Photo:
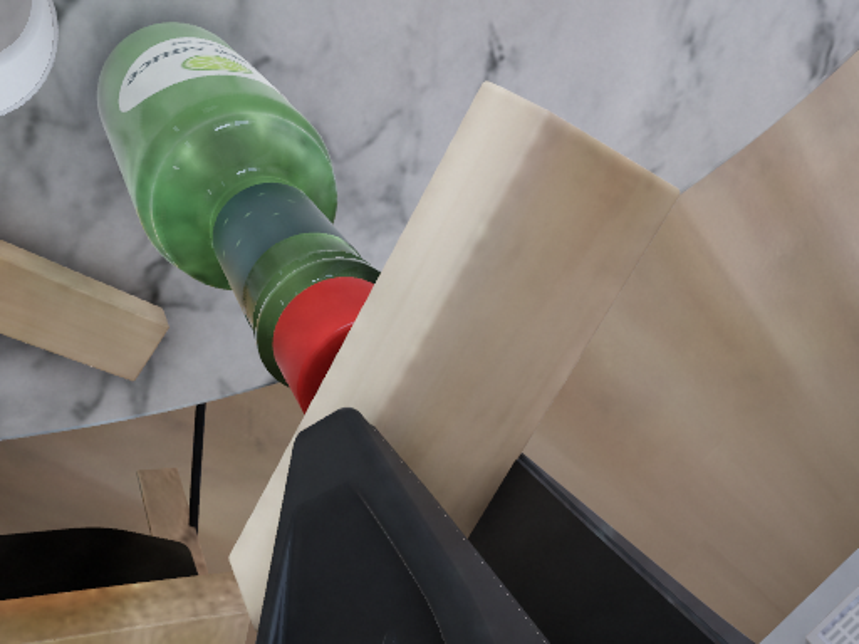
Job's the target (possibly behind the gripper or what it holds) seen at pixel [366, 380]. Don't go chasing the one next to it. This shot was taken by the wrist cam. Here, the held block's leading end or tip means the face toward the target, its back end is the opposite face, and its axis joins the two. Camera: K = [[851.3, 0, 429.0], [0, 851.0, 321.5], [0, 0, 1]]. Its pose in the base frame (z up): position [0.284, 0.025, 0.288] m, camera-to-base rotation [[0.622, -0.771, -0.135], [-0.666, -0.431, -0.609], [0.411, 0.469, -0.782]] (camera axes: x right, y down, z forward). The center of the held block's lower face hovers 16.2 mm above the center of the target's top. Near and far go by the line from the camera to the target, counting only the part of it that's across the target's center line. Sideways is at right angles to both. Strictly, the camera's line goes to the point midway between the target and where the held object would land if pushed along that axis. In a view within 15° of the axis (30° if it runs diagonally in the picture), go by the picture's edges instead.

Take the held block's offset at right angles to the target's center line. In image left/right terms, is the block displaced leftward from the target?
No
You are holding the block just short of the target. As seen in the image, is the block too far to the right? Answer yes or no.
Yes
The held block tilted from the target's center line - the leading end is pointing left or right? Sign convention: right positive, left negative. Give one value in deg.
-1
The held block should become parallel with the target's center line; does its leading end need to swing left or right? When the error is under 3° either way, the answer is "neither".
neither
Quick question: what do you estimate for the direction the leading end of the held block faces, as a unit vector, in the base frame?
[-0.02, 0.00, -1.00]
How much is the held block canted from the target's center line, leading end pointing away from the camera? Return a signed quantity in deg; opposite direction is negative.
0
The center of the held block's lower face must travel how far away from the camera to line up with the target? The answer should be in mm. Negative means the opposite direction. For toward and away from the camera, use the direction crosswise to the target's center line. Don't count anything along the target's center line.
10.8
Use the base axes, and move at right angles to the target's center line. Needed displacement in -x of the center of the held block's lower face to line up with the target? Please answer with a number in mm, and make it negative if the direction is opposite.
11.1
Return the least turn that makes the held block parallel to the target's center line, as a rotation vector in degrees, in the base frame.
[0, -1, 0]
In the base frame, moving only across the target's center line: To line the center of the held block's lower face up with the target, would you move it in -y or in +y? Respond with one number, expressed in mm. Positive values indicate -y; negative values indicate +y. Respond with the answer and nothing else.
7.6
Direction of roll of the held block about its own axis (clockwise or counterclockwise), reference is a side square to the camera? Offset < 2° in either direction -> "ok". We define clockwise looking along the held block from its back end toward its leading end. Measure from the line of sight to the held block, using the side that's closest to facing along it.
counterclockwise
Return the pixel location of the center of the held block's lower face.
[417, 359]
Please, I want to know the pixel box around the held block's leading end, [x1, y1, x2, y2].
[225, 77, 614, 575]
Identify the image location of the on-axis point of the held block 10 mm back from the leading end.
[449, 396]
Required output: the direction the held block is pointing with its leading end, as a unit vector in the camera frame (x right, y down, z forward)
[-0.43, -0.46, 0.78]
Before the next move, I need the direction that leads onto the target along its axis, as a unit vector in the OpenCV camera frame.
[-0.41, -0.47, 0.78]
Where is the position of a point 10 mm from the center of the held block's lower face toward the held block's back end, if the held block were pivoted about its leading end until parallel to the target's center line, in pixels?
[448, 397]
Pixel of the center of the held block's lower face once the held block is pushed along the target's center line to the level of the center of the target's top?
[376, 307]
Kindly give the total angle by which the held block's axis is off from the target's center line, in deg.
1°
